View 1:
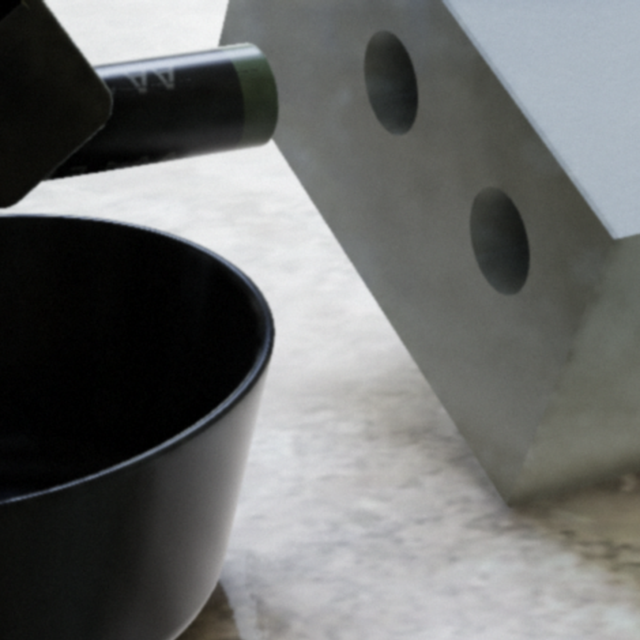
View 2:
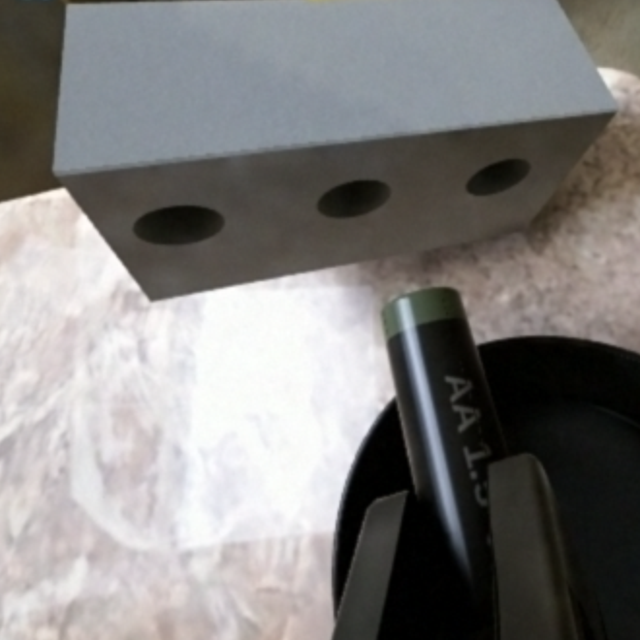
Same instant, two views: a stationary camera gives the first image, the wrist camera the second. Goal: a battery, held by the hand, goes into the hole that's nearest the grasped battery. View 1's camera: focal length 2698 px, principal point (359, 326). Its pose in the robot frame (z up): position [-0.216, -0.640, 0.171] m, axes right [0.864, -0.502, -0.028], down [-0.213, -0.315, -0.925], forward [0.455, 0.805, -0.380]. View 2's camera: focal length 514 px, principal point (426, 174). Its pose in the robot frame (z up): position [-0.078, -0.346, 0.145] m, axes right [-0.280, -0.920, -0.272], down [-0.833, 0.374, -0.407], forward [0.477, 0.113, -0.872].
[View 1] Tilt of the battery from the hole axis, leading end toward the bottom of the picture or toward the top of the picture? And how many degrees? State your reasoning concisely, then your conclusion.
Leading end at (264, 93)
20 mm back along its center line: (130, 113)
If it were straight, that would be at (131, 119)
The difference has a component of 6.0 px toward the top of the picture
At about 7.55 px/mm, that's 6.0 / 7.55 = 0.8 mm
Its tail end leans asin(0.8 / 20) = 2° that way, so its leading end points toward the bottom of the picture
=> 2 deg down
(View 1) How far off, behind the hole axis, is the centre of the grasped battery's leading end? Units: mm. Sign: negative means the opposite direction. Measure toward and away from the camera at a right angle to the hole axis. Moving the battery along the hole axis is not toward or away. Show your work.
View 1: leading end at (264, 93), hole at (390, 83)
View 2: leading end at (417, 296), hole at (354, 199)
Let g be the gap along the axis, d the offset away from view 1's camera, and s the offset downward in view 1
s ≈ -2.0 mm
In view 1 it looks 17.2 mm out along the axis: 0.88 g + 0.48 d = 17.2
In view 2 it looks 6.5 mm across the axis (right is positive): -0.8 d + 0.6 s = 6.5
Solving: g = 24.8 mm, d = -9.6 mm
=> -9.6
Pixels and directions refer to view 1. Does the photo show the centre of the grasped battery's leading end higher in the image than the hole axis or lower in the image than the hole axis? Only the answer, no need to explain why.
higher
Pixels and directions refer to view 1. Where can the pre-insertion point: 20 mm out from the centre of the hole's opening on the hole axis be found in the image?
(267, 107)
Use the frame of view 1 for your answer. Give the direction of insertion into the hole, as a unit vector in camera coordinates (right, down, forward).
[0.87, -0.21, 0.45]
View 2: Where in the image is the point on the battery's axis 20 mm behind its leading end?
(449, 421)
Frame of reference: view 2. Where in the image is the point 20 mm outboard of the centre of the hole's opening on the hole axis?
(377, 292)
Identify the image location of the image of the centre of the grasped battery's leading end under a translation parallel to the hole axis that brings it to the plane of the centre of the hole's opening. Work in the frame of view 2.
(383, 174)
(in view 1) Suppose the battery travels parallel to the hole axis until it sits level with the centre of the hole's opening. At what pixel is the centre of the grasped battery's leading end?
(420, 62)
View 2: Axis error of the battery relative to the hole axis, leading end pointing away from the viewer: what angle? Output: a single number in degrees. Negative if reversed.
2
